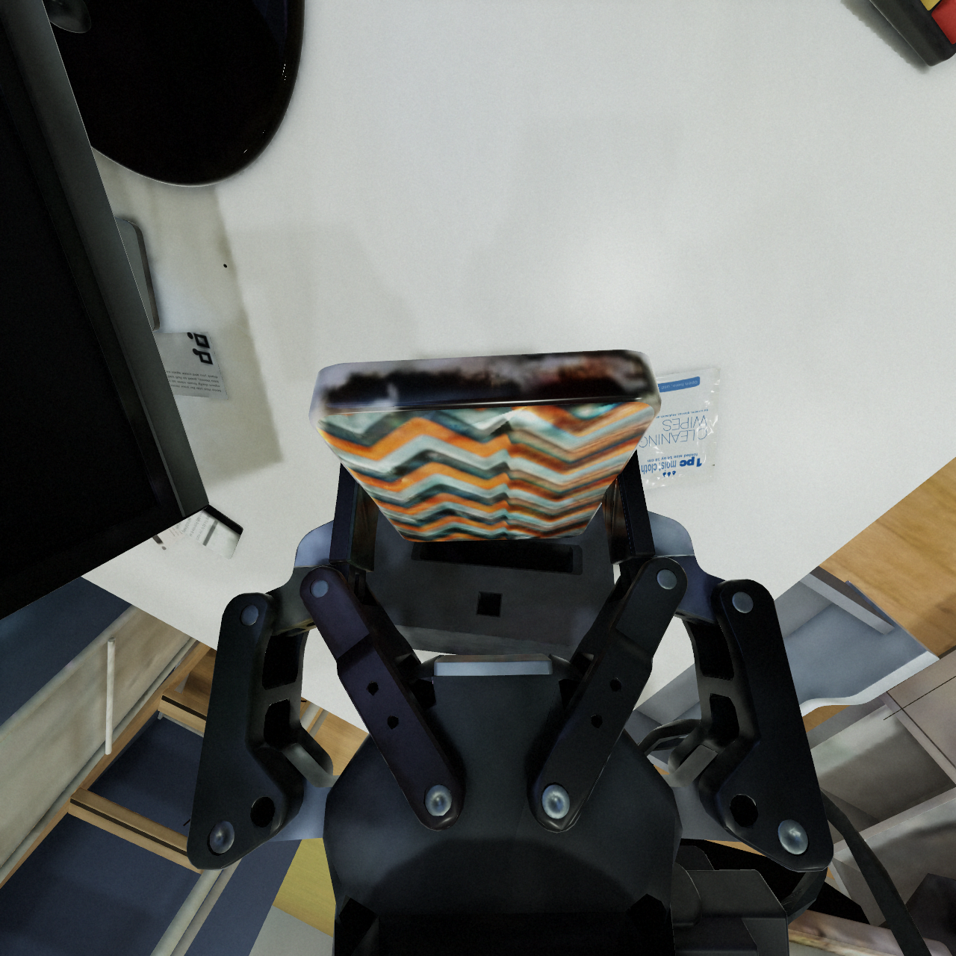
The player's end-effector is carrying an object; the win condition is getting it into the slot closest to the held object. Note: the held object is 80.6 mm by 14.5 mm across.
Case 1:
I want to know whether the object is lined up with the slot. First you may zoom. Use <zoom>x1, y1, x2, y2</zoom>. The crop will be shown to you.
<zoom>270, 200, 730, 660</zoom>
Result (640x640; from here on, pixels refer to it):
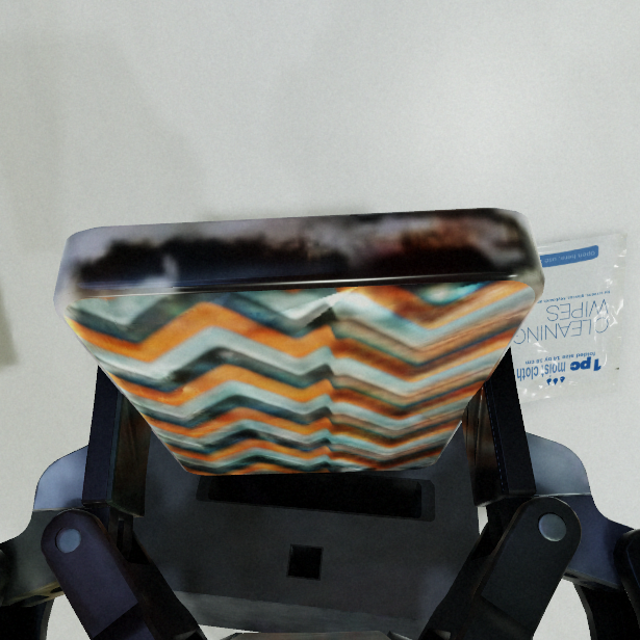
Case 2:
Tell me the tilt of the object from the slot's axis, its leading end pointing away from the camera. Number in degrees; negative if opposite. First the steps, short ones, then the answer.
Leading end at (308, 452)
50 mm back along its center line: (303, 390)
If it were straight, that would be at (298, 355)
The difference has a component of 32.5 px toward the camera
At about 3.05 px/mm, that's 32.5 / 3.05 = 10.7 mm
Its rear end leans asin(10.7 / 50) = 12° that way, so its leading end points away from the camera
=> 12
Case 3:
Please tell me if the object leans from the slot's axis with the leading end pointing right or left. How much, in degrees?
left, 1 degree
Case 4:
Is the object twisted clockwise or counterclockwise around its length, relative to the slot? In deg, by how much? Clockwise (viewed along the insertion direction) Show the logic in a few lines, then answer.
Across its leading end, its midline runs from (197, 456) to (422, 449)
Matched to the slot, that would run from (199, 442) to (423, 463)
So it's rolled about 7° counterclockwise
=> counterclockwise, 7 degrees
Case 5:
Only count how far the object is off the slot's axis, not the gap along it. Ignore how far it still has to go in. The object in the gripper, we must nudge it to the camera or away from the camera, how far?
Away from the camera, 2.4 mm.
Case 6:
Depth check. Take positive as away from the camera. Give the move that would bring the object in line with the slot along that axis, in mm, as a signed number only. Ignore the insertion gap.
+2.4
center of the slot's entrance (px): (313, 490)
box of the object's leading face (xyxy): [195, 428, 424, 477]
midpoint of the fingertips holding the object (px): (300, 316)
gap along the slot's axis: 32.7 mm
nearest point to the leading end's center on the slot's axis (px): (308, 446)
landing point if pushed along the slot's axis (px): (313, 496)
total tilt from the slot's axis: 12 degrees
